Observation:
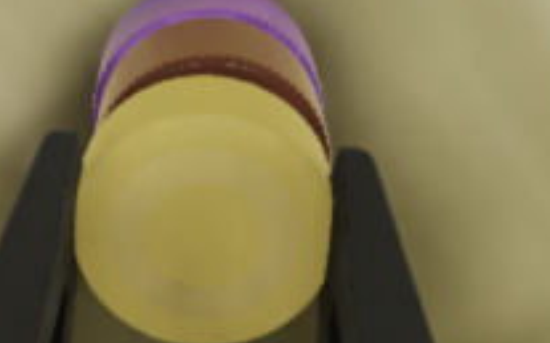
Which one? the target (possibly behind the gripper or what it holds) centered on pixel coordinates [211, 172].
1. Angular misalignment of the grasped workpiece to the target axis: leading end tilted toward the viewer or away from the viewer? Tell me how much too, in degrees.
toward, 3 deg

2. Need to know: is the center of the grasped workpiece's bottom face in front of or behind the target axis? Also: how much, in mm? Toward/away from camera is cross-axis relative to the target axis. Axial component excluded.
behind, 1 mm

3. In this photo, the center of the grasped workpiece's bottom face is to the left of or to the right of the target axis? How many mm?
left, 1 mm

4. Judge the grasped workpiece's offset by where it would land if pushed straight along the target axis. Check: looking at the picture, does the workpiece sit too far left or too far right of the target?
Too far left
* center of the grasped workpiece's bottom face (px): (205, 191)
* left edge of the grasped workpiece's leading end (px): (79, 192)
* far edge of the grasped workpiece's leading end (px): (208, 300)
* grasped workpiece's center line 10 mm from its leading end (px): (203, 234)
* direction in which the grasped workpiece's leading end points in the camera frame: [0.05, -0.32, 0.95]
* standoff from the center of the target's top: 4 mm
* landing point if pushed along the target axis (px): (204, 176)
